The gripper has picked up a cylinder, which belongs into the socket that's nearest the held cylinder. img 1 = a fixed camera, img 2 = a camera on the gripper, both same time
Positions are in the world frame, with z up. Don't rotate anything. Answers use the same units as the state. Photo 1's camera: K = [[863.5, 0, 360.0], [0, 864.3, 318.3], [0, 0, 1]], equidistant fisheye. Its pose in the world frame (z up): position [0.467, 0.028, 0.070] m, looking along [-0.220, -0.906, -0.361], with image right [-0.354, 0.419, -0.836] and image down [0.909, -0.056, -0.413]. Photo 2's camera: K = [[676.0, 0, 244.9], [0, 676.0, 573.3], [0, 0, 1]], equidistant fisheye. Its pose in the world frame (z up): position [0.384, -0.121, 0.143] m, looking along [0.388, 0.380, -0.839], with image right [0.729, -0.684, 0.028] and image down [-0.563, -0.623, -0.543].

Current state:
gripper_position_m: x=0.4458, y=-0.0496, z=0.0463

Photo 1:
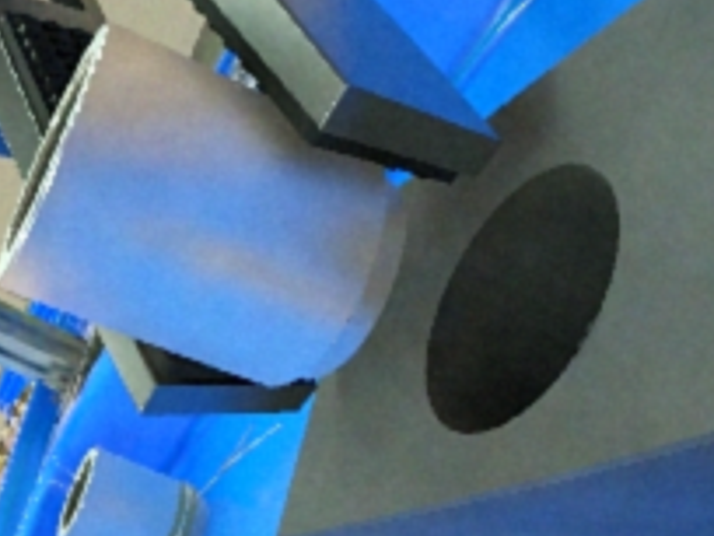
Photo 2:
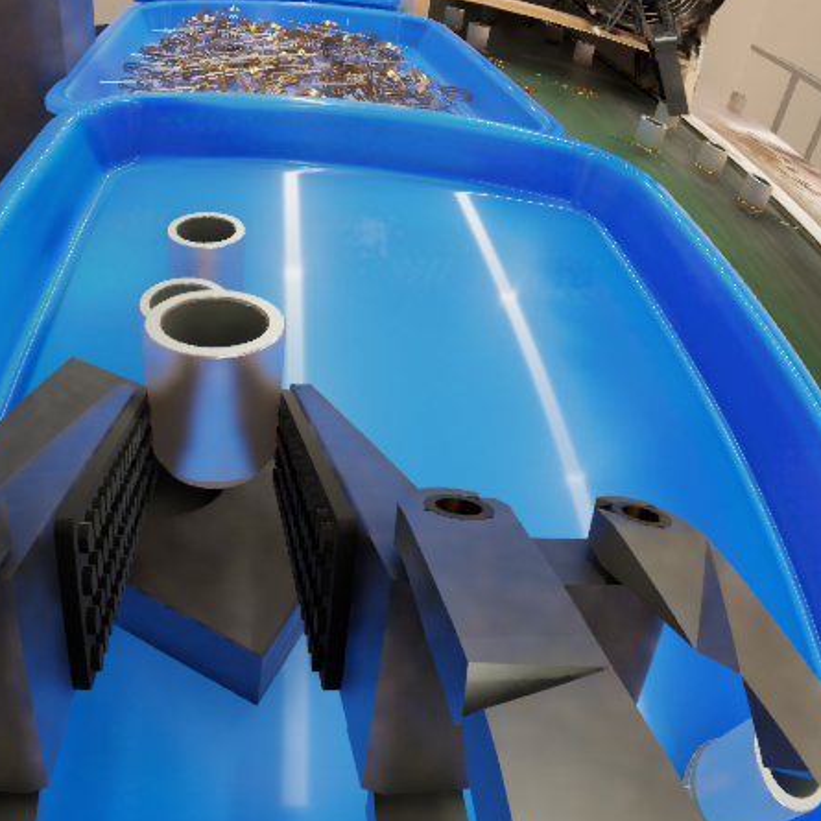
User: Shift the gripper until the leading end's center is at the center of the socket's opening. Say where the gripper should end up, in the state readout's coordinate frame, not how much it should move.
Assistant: x=0.4432, y=-0.0376, z=0.0346
